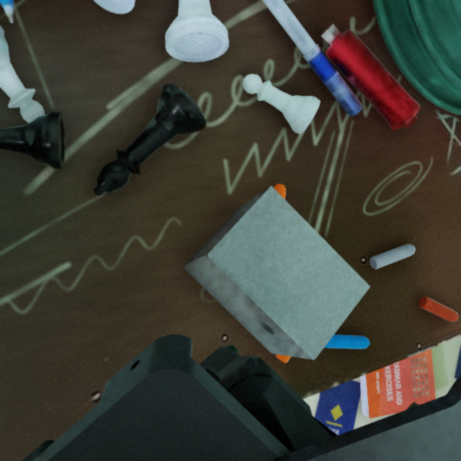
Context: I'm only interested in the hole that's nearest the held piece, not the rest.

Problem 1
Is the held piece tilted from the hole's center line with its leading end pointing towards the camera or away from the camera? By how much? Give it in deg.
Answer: away, 3 deg
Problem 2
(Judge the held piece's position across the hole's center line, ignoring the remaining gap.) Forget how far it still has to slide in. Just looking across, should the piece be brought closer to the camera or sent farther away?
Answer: farther away
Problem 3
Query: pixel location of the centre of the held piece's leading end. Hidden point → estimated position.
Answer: (234, 347)
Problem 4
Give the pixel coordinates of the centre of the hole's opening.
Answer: (266, 327)
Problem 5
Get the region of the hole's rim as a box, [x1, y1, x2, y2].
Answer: [258, 320, 274, 335]
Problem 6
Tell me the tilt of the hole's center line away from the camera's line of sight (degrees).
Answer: 76 deg
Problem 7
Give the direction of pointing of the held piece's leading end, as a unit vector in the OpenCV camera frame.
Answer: [0.61, -0.69, 0.38]
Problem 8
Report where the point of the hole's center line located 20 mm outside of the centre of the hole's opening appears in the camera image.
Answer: (235, 365)
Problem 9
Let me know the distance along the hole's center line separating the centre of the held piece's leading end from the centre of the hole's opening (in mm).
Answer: 16 mm
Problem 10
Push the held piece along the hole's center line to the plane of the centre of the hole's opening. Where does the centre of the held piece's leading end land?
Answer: (259, 318)
